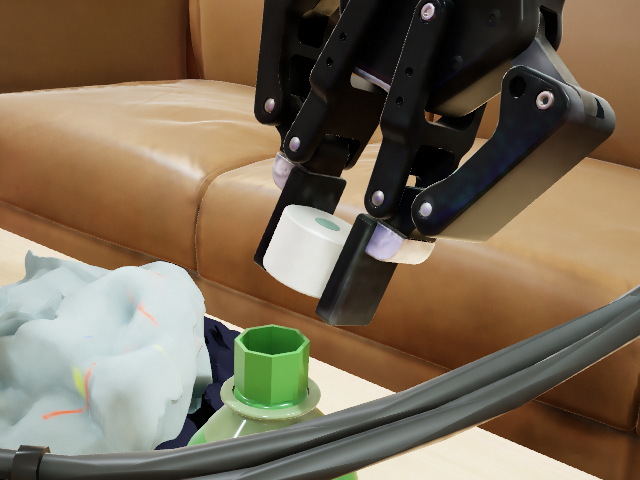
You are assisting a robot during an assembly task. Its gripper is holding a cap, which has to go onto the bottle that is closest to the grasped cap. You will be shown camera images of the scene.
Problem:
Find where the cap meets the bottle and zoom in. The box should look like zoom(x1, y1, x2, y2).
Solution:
zoom(200, 180, 400, 380)
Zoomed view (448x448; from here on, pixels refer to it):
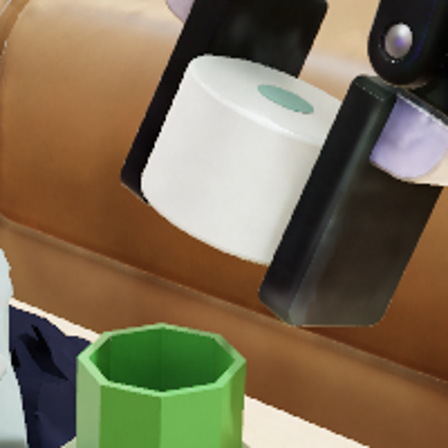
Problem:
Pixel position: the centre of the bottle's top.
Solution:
(161, 358)
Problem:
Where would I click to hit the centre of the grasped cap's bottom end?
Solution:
(232, 221)
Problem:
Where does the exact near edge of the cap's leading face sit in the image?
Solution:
(233, 257)
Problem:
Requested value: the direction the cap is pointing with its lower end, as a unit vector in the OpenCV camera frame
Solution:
[-0.39, 0.88, 0.28]
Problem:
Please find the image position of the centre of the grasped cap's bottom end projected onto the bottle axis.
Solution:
(164, 246)
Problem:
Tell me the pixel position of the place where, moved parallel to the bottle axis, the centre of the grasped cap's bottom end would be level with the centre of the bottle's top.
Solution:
(227, 330)
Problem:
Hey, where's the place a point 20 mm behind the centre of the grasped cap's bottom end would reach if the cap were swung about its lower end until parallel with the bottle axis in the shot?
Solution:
(237, 94)
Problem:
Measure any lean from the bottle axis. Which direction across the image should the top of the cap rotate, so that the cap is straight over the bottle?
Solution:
Left
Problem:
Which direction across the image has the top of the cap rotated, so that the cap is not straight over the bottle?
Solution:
Right
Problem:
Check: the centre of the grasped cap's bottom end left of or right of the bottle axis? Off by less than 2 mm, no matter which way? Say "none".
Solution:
Right
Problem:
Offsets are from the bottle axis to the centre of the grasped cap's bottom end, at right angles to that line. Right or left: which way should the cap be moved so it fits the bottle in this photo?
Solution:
left
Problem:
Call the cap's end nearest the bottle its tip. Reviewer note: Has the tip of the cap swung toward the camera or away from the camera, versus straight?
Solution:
The tip has swung 2° toward the camera.
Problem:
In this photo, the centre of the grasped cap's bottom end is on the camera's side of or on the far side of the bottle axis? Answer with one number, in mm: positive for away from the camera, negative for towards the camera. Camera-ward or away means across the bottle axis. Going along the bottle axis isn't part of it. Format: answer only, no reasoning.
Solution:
+10.5
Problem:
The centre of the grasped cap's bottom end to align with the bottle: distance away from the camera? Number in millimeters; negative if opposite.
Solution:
-10.5
